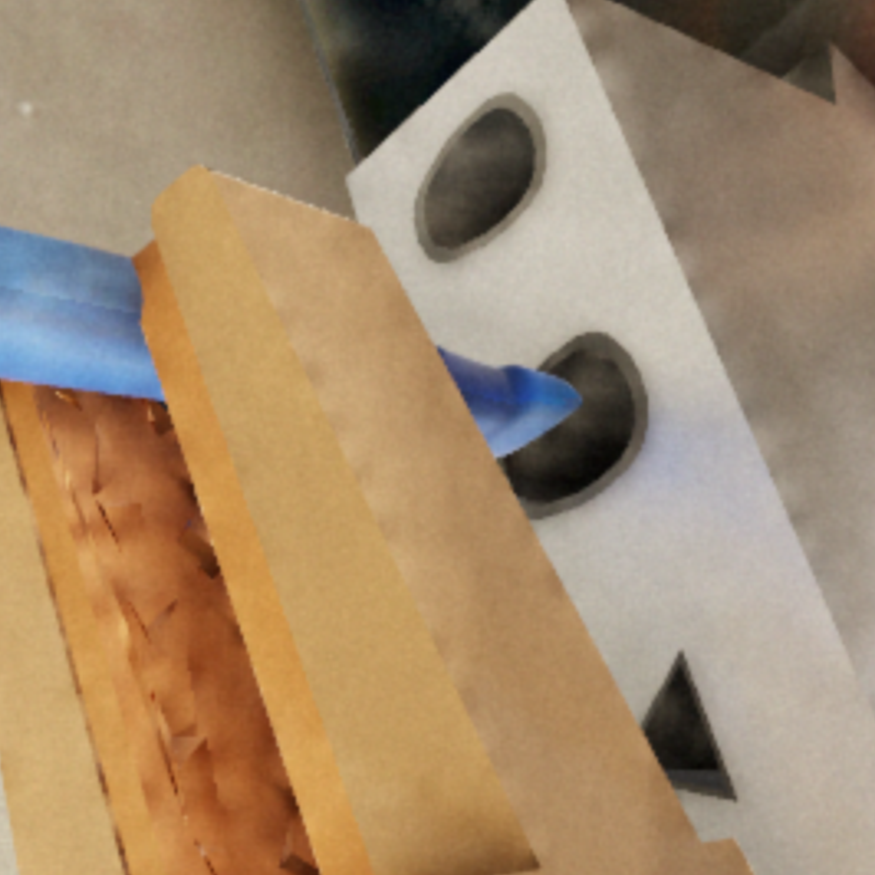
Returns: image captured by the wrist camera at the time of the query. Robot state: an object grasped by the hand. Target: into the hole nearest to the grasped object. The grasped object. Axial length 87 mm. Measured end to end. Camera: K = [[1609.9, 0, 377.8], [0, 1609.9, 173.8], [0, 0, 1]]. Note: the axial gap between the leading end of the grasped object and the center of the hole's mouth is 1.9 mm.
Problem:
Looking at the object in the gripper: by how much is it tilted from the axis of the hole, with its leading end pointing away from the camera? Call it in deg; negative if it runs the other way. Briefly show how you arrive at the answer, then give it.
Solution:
If it were straight, the object would be seen about 43° from end-on
It's seen about 31° from end-on
Its tail end leans 43 - 31 = 12° towards the camera, so its leading end points away from the camera
=> 12
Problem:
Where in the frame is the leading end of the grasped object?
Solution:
[543, 422]
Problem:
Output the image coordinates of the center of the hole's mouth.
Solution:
[565, 428]
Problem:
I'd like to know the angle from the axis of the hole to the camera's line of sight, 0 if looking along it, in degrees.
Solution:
42°
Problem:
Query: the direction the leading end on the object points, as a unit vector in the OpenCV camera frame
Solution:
[0.60, 0.22, 0.77]
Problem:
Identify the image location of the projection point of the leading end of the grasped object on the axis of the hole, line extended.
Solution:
[547, 425]
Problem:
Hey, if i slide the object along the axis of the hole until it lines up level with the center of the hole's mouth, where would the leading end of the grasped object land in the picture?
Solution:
[560, 426]
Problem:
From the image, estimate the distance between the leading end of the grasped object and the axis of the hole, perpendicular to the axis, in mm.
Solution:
0.5 mm
